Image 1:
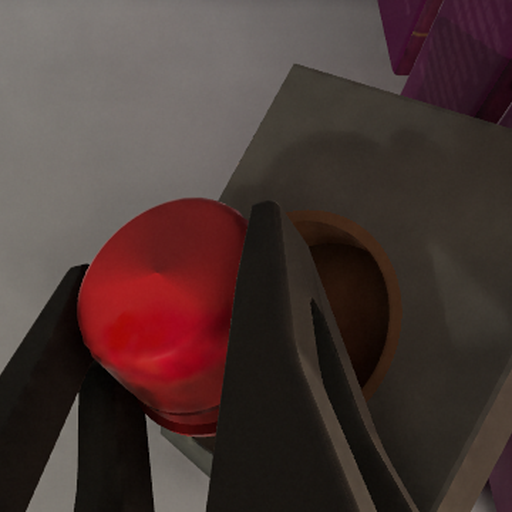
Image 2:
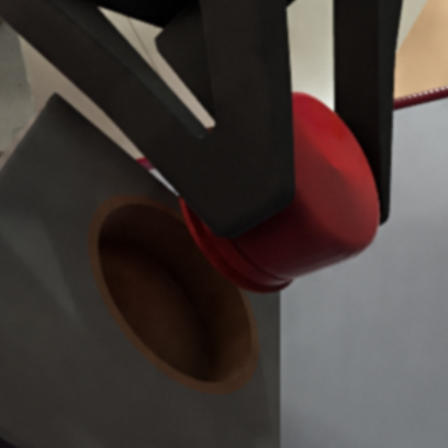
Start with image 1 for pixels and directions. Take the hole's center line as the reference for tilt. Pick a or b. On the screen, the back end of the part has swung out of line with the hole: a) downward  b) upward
b
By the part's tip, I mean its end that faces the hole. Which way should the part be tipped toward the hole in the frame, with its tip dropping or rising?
rising
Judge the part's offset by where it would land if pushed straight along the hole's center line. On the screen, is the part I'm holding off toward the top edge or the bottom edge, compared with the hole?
bottom
